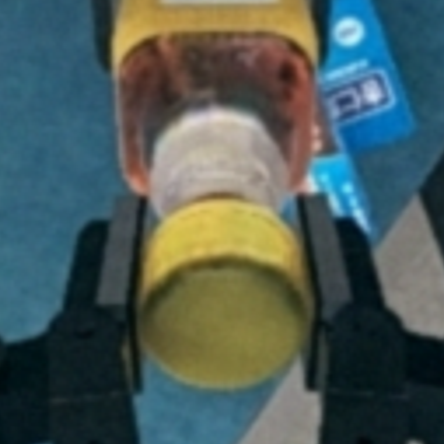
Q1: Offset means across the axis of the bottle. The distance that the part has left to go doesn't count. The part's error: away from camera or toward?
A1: Toward the camera.
